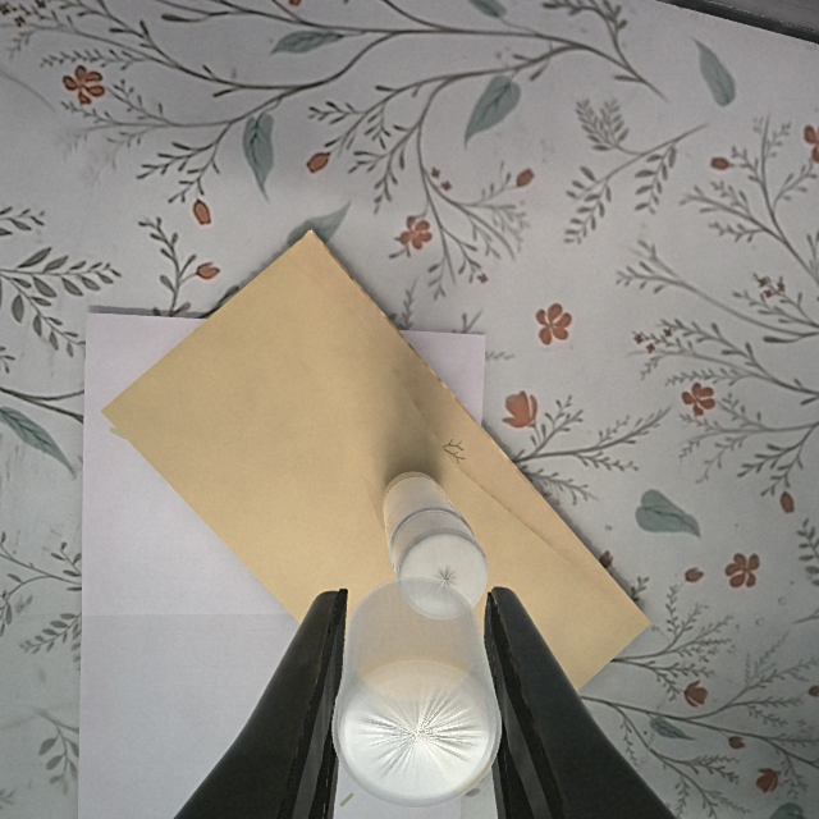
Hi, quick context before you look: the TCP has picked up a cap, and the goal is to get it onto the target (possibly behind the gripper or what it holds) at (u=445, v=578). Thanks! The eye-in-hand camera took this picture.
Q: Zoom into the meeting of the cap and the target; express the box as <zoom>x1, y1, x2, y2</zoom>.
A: <zoom>260, 420, 580, 740</zoom>
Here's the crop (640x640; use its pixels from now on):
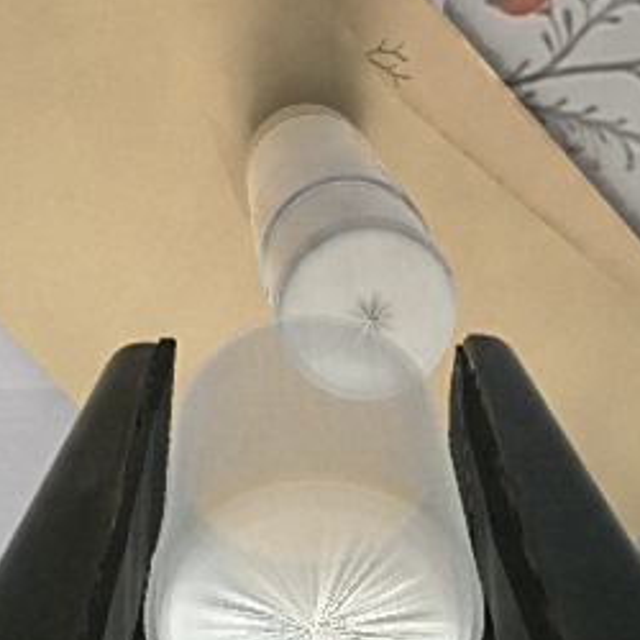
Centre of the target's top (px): (371, 318)
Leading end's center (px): (307, 441)
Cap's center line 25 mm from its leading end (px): (314, 629)
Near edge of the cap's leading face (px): (268, 318)
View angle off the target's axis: 21°
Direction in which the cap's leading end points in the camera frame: [-0.01, -0.14, 0.99]
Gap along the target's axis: 29.8 mm

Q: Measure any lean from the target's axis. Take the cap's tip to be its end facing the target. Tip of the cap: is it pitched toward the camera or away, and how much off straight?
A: Toward, 4°

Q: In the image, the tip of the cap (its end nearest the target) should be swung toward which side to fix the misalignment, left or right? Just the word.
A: left

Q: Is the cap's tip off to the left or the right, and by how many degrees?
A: The right, 5°
